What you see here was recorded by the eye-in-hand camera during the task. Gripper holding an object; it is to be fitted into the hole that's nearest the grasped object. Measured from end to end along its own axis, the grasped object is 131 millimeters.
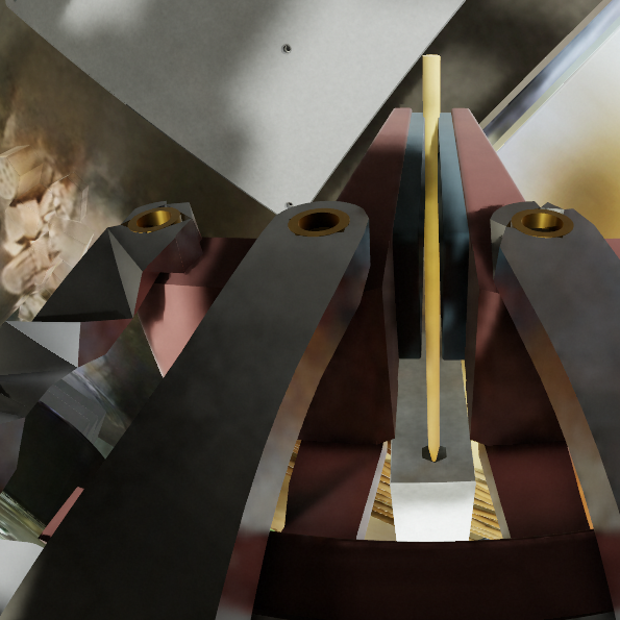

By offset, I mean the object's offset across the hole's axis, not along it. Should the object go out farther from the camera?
Yes

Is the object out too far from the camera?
No

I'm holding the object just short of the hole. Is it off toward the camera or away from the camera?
It's off toward the camera.
